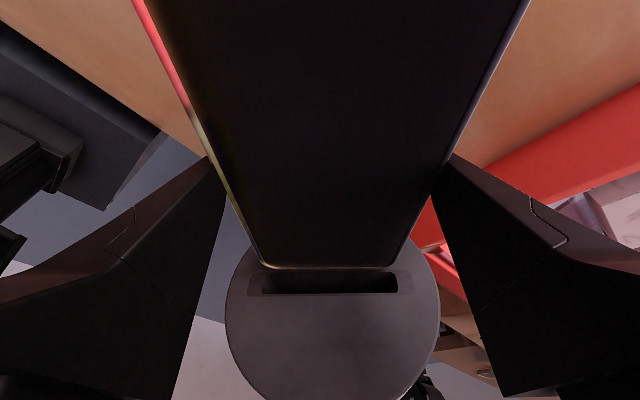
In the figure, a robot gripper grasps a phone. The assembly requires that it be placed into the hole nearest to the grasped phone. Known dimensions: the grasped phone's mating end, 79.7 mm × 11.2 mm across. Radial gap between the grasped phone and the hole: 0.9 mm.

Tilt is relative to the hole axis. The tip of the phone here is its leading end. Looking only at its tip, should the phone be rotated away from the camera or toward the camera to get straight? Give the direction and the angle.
Toward the camera, 7°

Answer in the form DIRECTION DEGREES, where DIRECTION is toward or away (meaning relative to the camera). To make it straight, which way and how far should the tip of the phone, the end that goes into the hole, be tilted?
toward 7

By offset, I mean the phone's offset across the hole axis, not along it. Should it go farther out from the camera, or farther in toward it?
Farther in toward the camera, 11.4 mm.

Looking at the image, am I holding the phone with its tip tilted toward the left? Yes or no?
Yes

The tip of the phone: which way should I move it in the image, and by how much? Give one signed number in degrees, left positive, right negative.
-4°

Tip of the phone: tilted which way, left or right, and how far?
4° to the left

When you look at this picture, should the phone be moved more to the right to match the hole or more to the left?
left

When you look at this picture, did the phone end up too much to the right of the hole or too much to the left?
right
